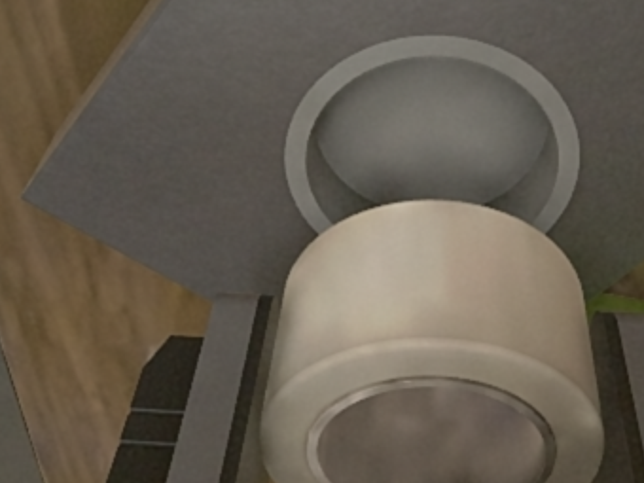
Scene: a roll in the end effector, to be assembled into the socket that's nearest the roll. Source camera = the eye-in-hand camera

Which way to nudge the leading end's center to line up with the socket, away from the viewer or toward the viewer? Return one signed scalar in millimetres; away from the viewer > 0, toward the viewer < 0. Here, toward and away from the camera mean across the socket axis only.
0.6
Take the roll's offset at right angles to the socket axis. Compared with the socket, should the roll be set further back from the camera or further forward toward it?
Further back
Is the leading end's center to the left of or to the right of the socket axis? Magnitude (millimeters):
Left, 0.2 mm
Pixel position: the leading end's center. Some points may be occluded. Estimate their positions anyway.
(433, 310)
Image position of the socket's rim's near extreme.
(430, 55)
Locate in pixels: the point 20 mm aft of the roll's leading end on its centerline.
(431, 436)
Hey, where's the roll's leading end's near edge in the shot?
(431, 196)
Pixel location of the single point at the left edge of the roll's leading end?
(285, 310)
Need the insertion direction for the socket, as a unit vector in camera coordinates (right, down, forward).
[-0.01, -0.64, 0.77]
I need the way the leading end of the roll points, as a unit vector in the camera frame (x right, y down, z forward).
[0.01, -0.67, 0.74]
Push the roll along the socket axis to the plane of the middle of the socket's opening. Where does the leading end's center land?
(431, 165)
